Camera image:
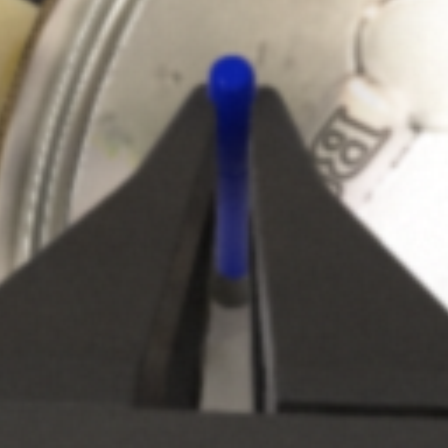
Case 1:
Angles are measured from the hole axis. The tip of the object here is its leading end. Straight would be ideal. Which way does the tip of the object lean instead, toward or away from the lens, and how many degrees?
Away from the lens, 10.2°
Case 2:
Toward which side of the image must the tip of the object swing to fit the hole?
Left
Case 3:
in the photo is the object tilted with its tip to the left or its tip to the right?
right
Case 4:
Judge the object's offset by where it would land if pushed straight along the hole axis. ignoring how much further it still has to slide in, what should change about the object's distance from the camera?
make it closer
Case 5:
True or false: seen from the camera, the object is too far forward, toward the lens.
False
